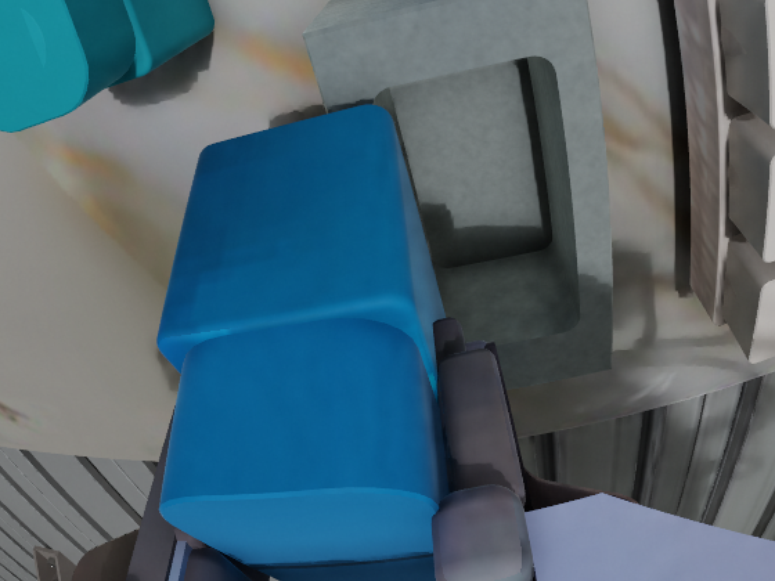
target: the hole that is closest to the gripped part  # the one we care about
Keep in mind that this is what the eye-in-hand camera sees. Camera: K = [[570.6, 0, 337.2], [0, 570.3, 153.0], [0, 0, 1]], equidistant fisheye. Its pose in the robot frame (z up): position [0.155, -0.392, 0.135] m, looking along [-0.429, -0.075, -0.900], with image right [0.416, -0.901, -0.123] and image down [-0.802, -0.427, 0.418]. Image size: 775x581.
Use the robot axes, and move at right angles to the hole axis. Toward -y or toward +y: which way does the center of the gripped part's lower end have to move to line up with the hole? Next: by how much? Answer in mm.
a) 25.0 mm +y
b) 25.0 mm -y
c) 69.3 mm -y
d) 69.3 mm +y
b
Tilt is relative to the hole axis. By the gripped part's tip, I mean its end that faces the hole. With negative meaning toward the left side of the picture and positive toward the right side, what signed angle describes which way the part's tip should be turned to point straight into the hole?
+7°
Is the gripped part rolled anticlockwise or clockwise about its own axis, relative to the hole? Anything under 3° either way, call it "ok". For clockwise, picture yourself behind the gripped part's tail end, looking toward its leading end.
ok
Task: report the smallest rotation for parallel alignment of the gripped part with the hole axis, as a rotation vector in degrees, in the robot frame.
[-12, 8, 0]
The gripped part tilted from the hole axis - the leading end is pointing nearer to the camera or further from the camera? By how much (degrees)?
Nearer, 12°
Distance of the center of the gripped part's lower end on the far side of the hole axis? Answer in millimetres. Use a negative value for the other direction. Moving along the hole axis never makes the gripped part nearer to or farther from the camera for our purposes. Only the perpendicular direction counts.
1.0
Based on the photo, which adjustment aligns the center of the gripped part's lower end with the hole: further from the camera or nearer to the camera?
Nearer
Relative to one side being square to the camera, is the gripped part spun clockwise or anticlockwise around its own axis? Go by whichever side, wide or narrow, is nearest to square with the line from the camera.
Anticlockwise
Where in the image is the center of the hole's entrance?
(491, 226)
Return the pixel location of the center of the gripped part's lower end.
(342, 259)
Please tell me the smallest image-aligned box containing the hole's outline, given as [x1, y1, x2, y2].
[367, 51, 580, 355]
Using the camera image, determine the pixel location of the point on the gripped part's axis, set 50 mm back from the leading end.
(348, 520)
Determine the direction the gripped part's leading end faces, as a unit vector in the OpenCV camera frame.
[-0.01, -0.60, 0.80]
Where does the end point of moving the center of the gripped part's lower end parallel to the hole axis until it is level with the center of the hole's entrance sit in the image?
(347, 232)
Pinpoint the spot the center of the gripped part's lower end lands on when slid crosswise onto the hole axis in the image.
(496, 254)
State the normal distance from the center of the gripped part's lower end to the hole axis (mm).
29.1 mm
